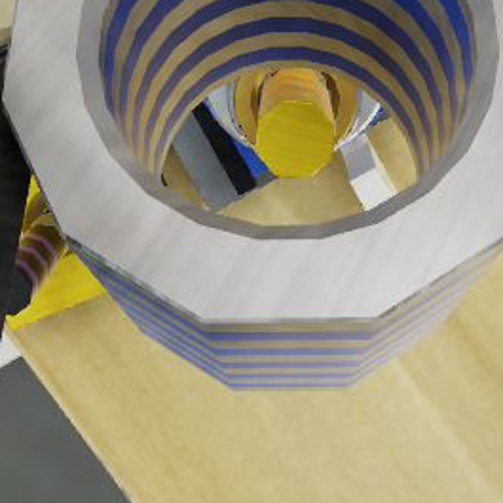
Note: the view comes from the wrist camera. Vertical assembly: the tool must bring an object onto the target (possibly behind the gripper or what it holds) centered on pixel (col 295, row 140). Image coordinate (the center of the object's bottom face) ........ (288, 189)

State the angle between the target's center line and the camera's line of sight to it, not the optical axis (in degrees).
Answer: 13°
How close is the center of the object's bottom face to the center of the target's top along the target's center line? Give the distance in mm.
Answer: Hard to tell from nearly end-on: probably 16 to 30 mm. A side view would settle it.
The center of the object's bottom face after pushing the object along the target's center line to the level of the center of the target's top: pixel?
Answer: (289, 153)
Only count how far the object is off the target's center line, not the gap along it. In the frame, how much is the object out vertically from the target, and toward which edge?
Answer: 1.9 mm, toward the bottom edge
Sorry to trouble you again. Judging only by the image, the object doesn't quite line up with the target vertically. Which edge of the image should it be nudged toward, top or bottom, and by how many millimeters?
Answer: Top, 1.9 mm
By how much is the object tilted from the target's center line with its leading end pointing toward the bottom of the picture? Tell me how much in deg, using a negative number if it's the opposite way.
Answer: 33
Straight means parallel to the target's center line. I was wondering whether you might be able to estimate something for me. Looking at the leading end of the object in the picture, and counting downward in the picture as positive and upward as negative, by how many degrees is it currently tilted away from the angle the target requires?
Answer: +33°
